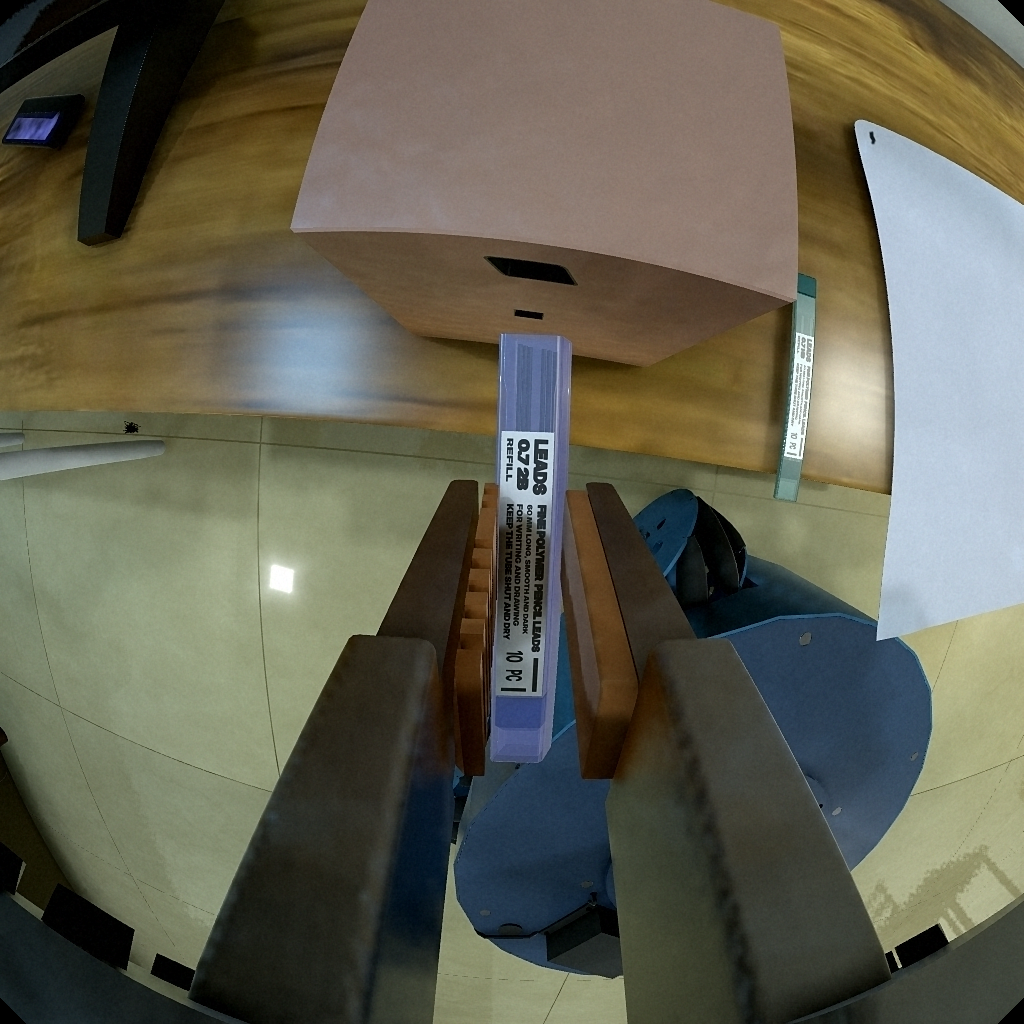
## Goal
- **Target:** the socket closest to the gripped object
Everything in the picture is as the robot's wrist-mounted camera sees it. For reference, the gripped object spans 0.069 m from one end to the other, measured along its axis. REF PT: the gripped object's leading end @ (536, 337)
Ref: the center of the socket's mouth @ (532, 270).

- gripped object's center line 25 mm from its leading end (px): (531, 508)
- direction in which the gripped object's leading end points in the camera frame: [0.03, -0.99, -0.16]
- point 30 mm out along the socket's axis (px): (506, 464)
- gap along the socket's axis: 0.0108 m
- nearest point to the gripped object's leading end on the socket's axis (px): (523, 338)
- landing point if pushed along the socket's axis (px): (546, 268)
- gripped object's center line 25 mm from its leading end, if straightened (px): (513, 506)
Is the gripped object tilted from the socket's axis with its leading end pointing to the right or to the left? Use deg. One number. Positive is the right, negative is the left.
-6
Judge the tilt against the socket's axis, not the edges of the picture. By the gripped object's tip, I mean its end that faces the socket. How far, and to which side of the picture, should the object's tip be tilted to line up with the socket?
6° to the right
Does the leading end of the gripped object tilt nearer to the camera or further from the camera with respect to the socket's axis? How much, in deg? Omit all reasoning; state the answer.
1° further
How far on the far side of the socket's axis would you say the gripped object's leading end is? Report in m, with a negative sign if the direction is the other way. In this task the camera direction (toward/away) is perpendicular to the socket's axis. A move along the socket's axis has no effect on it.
-0.0021
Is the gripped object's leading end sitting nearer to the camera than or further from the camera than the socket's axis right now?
nearer
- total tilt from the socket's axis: 6°
